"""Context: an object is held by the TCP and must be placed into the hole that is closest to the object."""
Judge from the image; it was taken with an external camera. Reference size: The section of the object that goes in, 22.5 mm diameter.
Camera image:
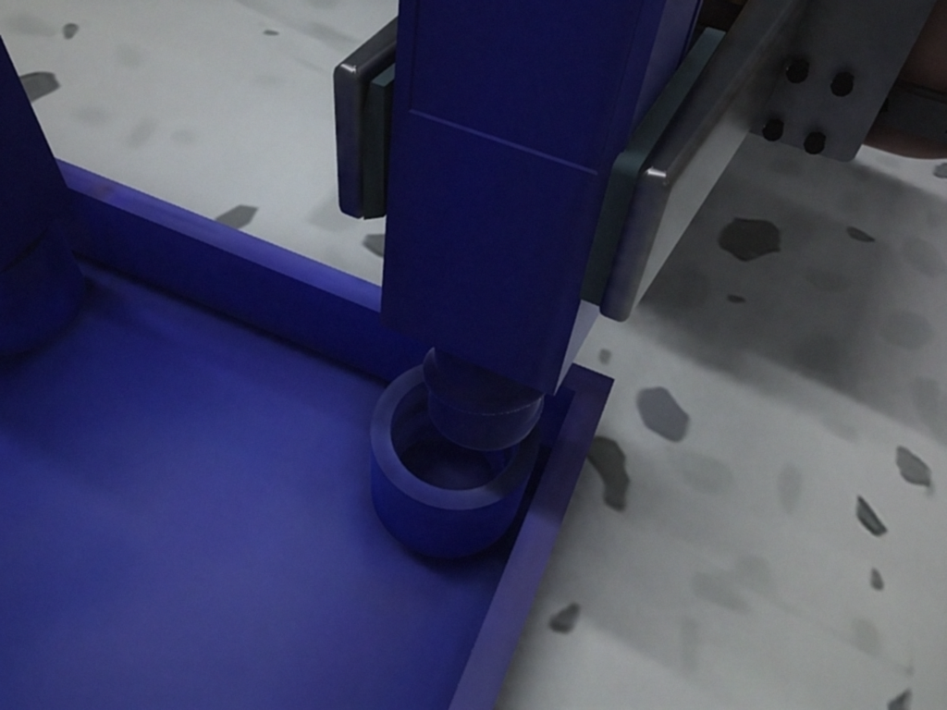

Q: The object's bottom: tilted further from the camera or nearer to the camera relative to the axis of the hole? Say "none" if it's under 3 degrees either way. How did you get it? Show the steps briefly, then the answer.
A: If it were straight, the object would be seen about 31° from end-on
It's seen about 43° from end-on
Its upper end leans 43 - 31 = 12° further from the camera, so its bottom points nearer to the camera
=> Nearer

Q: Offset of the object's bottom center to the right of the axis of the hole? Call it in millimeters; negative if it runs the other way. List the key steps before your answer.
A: Bottom at (481, 411), hole at (455, 430)
Gap along the axis ≈ 4.2 mm
Pushed straight in, it lands at (479, 422)
Its miss has a component of 21.2 px to the right
Scale that way ≈ 5.19 px/mm
Offset = 21.2 / 5.19 = 4.1 mm
=> 4.1

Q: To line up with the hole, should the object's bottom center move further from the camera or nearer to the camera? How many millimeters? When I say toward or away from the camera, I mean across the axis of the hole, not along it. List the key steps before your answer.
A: Bottom at (481, 411), hole at (455, 430)
Gap along the axis ≈ 4.2 mm
Pushed straight in, it lands at (479, 422)
Its miss has a component of 12.5 px further from the camera
Scale that way ≈ 4.53 px/mm
Offset = 12.5 / 4.53 = 2.8 mm
=> 2.8 mm nearer
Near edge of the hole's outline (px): (443, 489)
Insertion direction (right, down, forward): [-0.10, 0.56, 0.82]
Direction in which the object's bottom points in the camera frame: [-0.13, 0.72, 0.68]
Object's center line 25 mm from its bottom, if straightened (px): (498, 334)
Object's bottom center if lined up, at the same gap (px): (457, 419)
